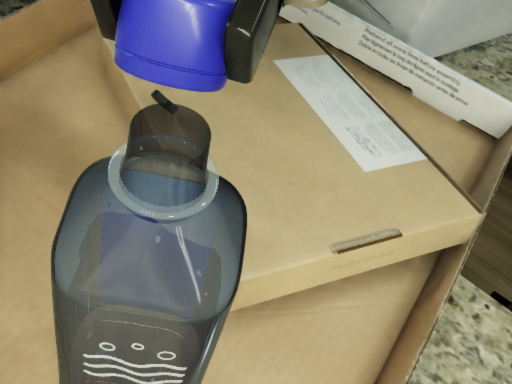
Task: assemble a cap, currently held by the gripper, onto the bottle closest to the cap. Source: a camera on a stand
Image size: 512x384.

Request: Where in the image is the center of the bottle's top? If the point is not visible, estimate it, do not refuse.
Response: (171, 130)
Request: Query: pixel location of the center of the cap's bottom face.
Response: (170, 74)
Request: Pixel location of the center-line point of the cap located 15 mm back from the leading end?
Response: (182, 17)
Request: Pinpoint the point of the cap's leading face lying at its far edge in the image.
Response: (170, 63)
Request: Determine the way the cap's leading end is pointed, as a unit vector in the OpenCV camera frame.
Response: [-0.25, 0.90, 0.35]
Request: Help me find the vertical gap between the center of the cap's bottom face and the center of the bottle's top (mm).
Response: 16.0 mm
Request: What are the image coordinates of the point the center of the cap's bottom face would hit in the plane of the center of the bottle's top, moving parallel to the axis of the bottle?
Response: (163, 118)
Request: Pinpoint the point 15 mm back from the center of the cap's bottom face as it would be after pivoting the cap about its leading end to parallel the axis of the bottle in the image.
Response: (177, 26)
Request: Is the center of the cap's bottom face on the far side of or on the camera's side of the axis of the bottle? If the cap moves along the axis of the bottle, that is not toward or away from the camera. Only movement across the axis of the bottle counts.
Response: far side
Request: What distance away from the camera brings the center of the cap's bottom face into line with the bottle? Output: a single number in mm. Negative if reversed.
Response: -4.3
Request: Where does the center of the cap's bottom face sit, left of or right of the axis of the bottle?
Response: left
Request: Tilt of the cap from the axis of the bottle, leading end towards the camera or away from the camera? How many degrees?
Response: towards, 28°
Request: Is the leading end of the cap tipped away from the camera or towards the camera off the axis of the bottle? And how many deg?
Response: towards, 28°
